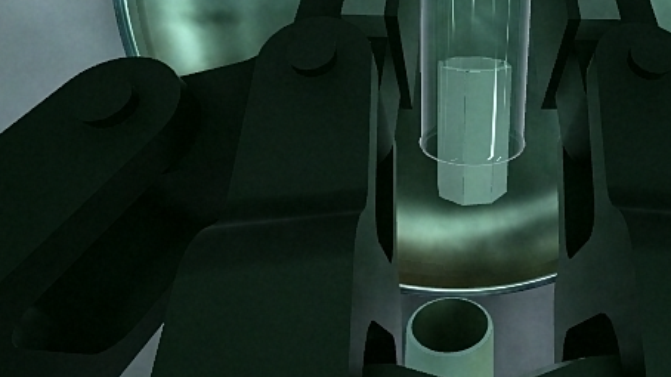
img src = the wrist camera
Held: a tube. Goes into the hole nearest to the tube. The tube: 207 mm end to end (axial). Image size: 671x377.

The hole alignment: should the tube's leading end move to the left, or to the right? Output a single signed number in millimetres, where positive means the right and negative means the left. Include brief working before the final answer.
Leading end at [471, 187], hole at [450, 323]
Gap along the axis ≈ 28.9 mm
Pushed straight in, it lands at [468, 313]
Its miss has a component of 17.8 px to the right
Scale that way ≈ 4.7 px/mm
Offset = 17.8 / 4.7 = 3.8 mm
Answer: -3.8

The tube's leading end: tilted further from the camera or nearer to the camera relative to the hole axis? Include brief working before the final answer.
If it were straight, the tube would be seen about 66° from end-on
It's seen about 63° from end-on
Its tail end leans 66 - 63 = 3° nearer to the camera, so its leading end points further from the camera
Answer: Further

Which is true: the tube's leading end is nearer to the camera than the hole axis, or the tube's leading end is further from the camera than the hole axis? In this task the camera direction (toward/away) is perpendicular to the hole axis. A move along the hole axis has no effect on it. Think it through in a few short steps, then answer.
Leading end at [471, 187], hole at [450, 323]
Gap along the axis ≈ 28.9 mm
Pushed straight in, it lands at [468, 313]
Its miss has a component of 9.8 px further from the camera
Scale that way ≈ 3.26 px/mm
Offset = 9.8 / 3.26 = 3.0 mm
Answer: Further
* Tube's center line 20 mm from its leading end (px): [473, 94]
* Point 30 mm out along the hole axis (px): [452, 188]
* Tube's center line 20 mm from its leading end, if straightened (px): [473, 92]
